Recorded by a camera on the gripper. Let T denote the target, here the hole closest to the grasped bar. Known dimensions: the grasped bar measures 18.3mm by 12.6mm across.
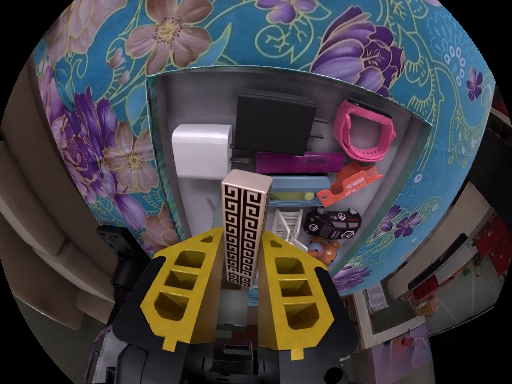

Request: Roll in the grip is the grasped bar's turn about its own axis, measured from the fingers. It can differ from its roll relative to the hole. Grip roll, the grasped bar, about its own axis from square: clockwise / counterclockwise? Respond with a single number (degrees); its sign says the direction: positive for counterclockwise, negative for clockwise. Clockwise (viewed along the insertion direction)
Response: -16
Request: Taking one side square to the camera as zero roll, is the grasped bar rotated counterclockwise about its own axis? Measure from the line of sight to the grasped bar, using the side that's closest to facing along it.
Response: no
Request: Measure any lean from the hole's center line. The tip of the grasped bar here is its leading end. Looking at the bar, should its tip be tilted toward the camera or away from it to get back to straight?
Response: away
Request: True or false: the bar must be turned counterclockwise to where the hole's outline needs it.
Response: True
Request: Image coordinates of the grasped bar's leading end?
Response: (241, 278)
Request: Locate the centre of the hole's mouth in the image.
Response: (226, 279)
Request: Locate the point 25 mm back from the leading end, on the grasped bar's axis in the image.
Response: (242, 258)
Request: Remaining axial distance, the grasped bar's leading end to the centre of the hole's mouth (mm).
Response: 1.6 mm
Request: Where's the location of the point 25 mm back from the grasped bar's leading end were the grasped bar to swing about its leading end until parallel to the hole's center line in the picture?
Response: (242, 262)
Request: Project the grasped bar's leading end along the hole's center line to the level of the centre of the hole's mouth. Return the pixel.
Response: (241, 278)
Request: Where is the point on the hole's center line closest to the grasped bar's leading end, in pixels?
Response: (226, 278)
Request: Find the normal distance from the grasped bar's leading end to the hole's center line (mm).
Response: 10.5
